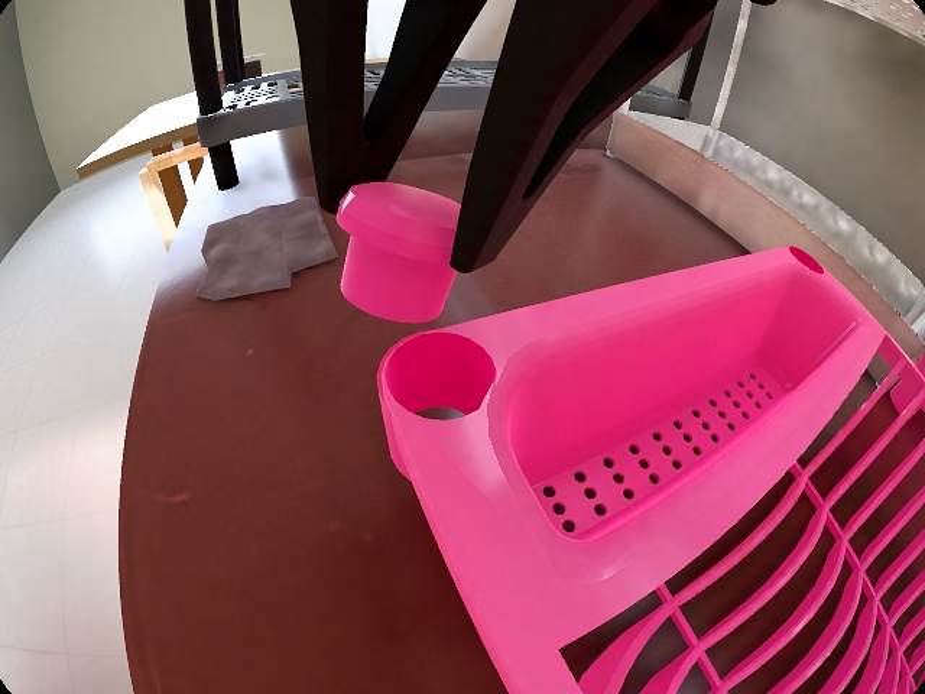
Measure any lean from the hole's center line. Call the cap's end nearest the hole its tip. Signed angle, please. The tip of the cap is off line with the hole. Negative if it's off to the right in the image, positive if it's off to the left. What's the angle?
17°
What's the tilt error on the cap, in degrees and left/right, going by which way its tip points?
17° left
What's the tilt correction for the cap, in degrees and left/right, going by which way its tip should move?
17° right
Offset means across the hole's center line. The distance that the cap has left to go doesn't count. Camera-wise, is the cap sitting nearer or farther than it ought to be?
farther
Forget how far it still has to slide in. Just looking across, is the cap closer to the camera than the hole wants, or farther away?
farther away
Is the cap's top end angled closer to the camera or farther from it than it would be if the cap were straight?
It's angled farther from the camera.
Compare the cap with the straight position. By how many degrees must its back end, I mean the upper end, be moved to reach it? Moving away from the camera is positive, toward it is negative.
-15°
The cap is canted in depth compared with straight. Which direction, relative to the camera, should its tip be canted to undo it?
Away from the camera
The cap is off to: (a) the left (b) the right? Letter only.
a
